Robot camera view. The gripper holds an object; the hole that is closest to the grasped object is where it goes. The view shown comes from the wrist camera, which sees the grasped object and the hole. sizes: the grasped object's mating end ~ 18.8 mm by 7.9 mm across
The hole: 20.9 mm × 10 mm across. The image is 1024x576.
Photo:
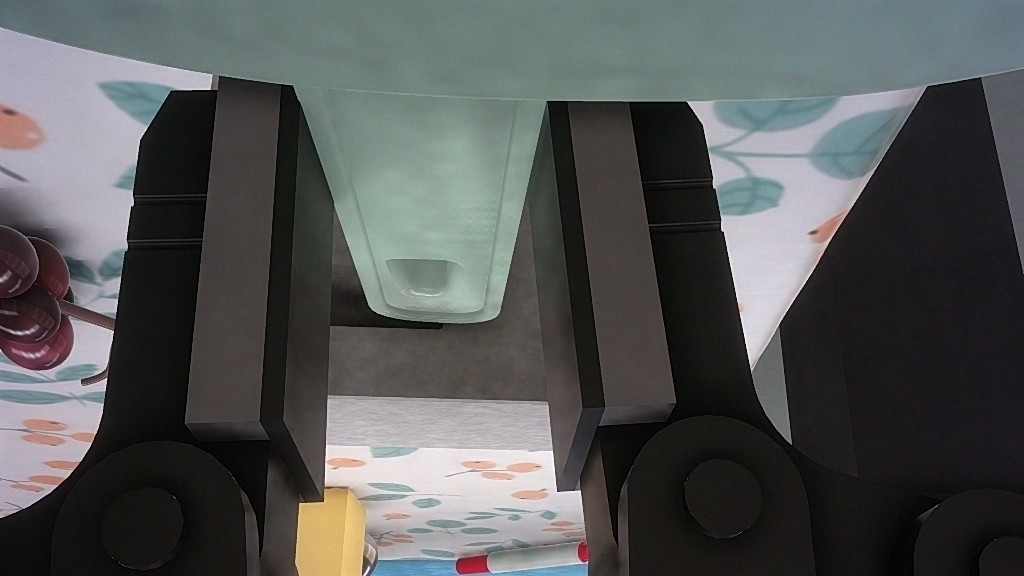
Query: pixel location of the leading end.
[436, 297]
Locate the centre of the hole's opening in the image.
[374, 296]
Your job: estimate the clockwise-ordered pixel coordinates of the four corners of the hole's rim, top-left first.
[306, 263], [445, 268], [443, 329], [300, 325]
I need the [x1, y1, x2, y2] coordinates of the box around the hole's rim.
[300, 263, 445, 329]
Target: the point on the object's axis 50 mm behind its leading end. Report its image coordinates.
[441, 169]
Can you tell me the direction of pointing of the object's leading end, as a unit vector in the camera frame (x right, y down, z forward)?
[-0.08, 0.27, 0.96]
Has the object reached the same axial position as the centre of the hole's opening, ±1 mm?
Yes
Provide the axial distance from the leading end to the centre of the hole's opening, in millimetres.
0.5 mm
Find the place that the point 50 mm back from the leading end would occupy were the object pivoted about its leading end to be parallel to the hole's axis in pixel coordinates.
[436, 112]
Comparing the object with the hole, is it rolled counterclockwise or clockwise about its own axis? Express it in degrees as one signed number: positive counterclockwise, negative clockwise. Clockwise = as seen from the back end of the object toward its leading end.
-1.1
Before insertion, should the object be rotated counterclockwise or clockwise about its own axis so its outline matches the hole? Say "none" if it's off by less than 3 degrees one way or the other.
none
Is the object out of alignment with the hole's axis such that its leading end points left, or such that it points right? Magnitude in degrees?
0.0 degrees
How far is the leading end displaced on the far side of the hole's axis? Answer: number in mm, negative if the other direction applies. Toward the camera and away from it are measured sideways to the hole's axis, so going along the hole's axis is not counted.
-1.2
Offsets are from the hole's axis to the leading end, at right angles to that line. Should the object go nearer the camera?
No
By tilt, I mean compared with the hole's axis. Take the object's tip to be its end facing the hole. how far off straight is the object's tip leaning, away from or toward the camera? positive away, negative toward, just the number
+7.5°
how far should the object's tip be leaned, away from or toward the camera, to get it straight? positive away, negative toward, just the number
-7.5°
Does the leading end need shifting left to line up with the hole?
Yes
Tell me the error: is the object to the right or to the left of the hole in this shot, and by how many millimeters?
To the right, 9.2 millimeters
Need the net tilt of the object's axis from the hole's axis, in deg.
7.5 degrees
